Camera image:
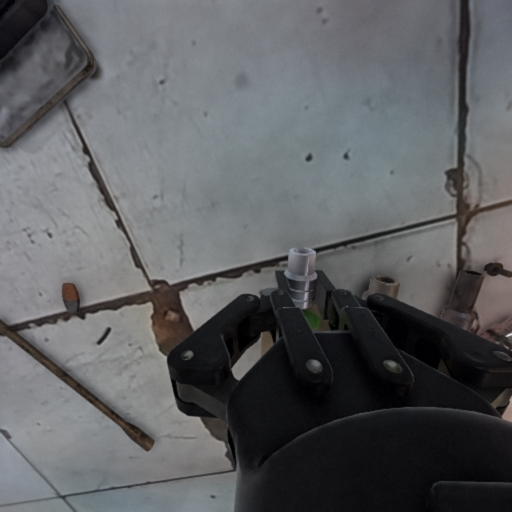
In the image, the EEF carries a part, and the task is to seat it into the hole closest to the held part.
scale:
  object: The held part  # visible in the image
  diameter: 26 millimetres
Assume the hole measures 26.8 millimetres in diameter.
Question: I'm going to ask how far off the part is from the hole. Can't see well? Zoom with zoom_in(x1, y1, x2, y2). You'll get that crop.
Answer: zoom_in(240, 210, 380, 350)
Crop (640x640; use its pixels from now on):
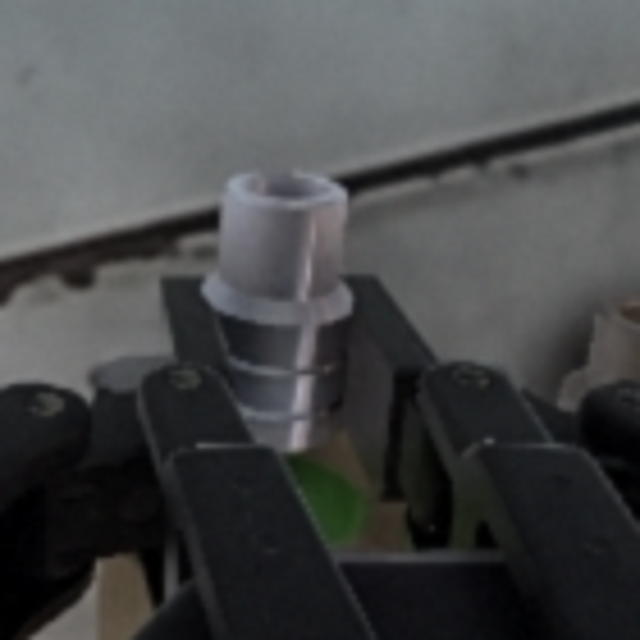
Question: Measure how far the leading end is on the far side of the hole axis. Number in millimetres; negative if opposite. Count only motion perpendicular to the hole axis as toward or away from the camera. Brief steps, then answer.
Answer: Leading end at (268, 414), hole at (283, 497)
Gap along the axis ≈ 13.9 mm
Pushed straight in, it lands at (263, 481)
Its miss has a component of 12.8 px away from the camera
Scale that way ≈ 3.18 px/mm
Offset = 12.8 / 3.18 = 4.0 mm
=> +4.0
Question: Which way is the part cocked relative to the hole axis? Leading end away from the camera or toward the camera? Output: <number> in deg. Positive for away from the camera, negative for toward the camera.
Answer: 0
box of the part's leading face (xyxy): [194, 379, 344, 454]
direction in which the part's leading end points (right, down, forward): [0.00, 0.95, 0.31]
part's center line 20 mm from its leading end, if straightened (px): (276, 310)
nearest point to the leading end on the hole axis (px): (289, 428)
